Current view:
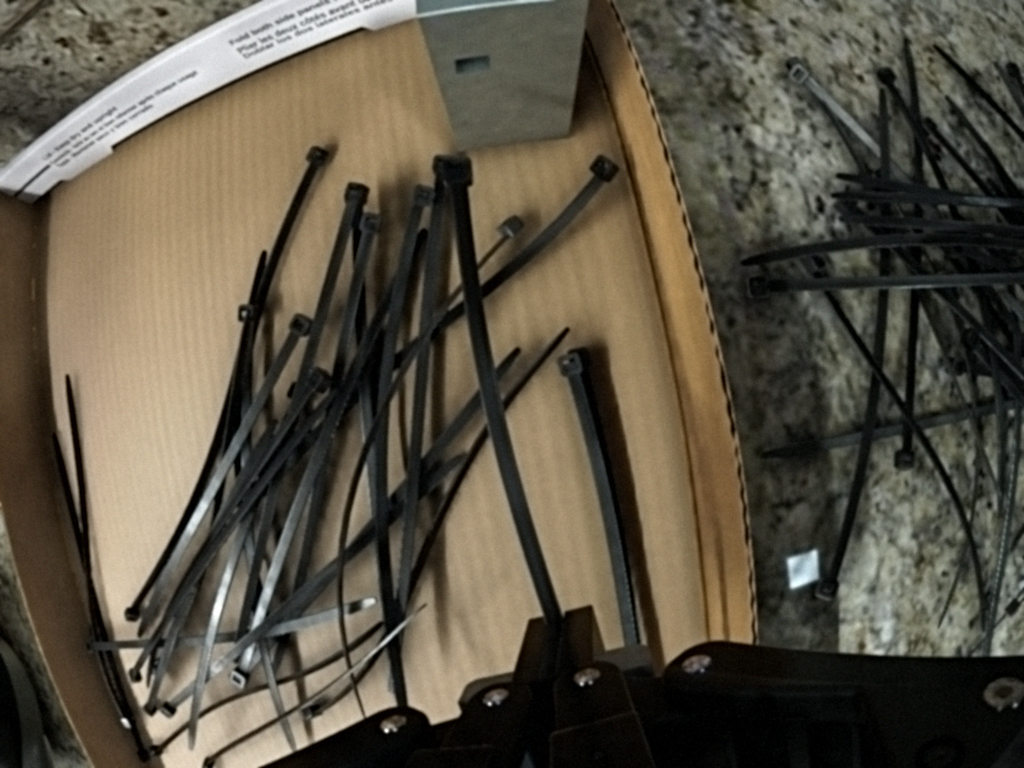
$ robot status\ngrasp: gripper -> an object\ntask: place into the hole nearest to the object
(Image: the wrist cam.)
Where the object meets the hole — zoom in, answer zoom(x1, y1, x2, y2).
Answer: zoom(280, 0, 610, 330)
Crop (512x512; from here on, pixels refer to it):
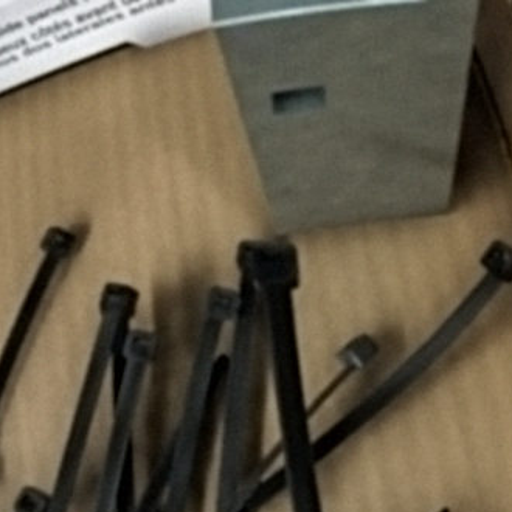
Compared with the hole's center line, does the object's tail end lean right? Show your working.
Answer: Leading end at x=271, y=247
30 mm back along its center line: x=317, y=413
If it were straight, that would be at x=290, y=419
The difference has a component of 27.4 px right
At about 6.44 px/mm, that's 27.4 / 6.44 = 4.3 mm
Its tail end leans asin(4.3 / 30) = 8° that way, so its leading end points left
Answer: Yes
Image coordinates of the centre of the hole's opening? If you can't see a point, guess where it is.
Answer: x=298, y=100
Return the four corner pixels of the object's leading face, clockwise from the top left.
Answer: x=248, y=246, x=291, y=235, x=294, y=248, x=252, y=259
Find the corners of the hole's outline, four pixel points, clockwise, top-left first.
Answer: x=267, y=93, x=325, y=85, x=328, y=107, x=273, y=115
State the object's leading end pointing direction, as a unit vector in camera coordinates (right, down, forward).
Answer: [-0.26, -0.96, 0.03]
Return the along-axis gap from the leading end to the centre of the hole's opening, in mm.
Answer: 29.6
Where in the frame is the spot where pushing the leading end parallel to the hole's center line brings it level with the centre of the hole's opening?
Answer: x=257, y=105
